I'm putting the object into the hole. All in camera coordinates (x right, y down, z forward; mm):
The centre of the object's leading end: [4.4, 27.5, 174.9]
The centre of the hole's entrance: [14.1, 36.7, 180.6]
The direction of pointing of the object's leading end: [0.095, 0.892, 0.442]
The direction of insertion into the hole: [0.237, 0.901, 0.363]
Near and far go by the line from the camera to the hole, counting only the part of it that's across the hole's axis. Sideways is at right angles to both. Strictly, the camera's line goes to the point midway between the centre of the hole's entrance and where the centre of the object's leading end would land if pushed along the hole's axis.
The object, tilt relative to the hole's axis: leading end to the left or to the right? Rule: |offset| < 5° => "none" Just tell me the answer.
Left
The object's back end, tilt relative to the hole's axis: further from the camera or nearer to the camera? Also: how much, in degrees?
Nearer, 5°
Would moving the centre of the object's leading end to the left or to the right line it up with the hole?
Right
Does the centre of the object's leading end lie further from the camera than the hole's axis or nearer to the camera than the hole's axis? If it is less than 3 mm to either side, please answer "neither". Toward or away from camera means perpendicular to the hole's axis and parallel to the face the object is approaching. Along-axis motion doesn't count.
neither
